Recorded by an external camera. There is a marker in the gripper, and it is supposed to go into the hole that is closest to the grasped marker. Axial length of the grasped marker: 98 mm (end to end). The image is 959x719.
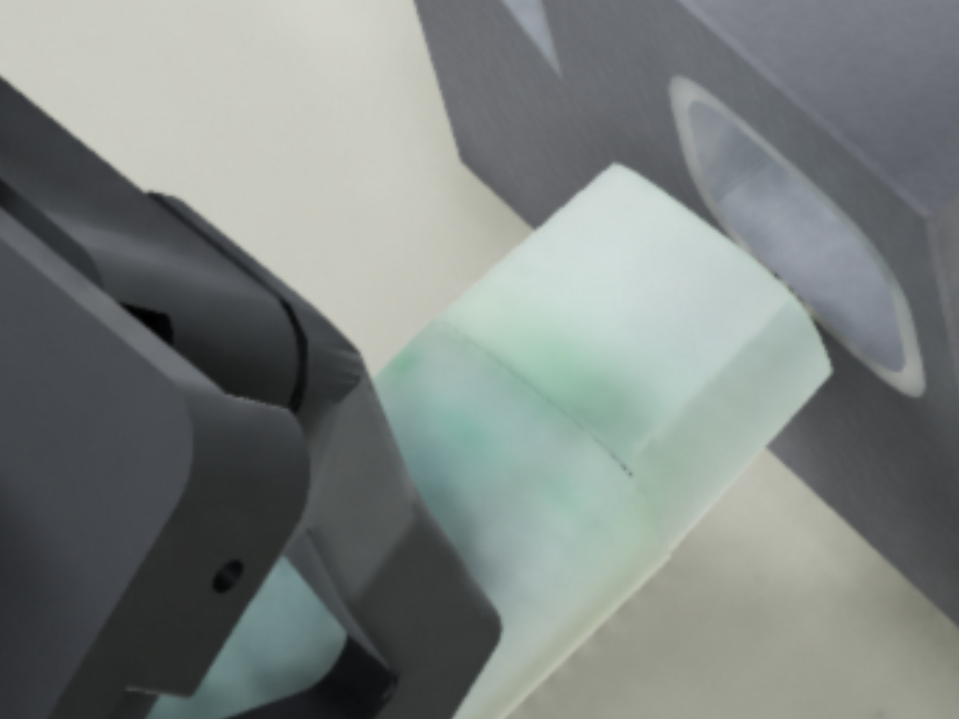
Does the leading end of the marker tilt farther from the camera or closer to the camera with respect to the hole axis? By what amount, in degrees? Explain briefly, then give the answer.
If it were straight, the marker would be seen about 73° from end-on
It's seen about 76° from end-on
Its rear end leans 76 - 73 = 3° farther from the camera, so its leading end points closer to the camera
Final answer: 3° closer
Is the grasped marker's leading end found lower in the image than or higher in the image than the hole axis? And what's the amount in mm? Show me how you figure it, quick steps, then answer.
Leading end at (721, 268), hole at (795, 236)
Gap along the axis ≈ 7.3 mm
Pushed straight in, it lands at (790, 218)
Its miss has a component of 17.9 px up in the image
Scale that way ≈ 12.11 px/mm
Offset = 17.9 / 12.11 = 1.5 mm
Final answer: 1.5 mm higher
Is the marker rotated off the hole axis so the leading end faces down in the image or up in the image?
Up
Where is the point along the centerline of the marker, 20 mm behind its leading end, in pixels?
(552, 435)
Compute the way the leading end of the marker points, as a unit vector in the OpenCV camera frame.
[0.69, -0.68, 0.23]
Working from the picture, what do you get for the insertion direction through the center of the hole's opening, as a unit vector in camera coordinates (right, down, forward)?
[0.78, -0.57, 0.27]
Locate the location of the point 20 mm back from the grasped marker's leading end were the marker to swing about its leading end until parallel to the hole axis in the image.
(531, 408)
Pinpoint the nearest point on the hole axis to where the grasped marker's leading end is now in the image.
(727, 286)
